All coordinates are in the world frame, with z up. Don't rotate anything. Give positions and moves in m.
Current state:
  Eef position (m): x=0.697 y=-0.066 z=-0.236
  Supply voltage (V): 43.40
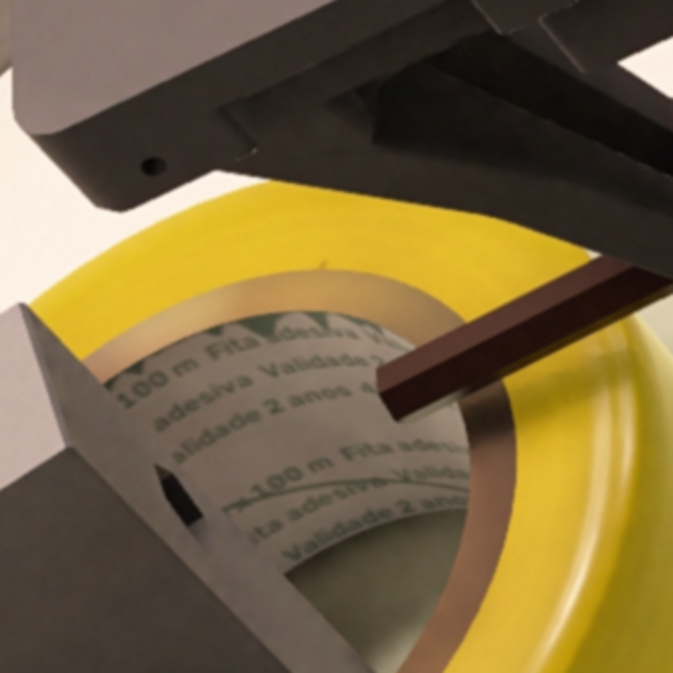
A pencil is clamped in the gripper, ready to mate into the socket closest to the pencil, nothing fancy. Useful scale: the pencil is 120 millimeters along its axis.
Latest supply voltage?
43.40 V
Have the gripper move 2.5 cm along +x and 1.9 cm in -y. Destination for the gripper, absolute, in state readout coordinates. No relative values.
x=0.722 y=-0.085 z=-0.236
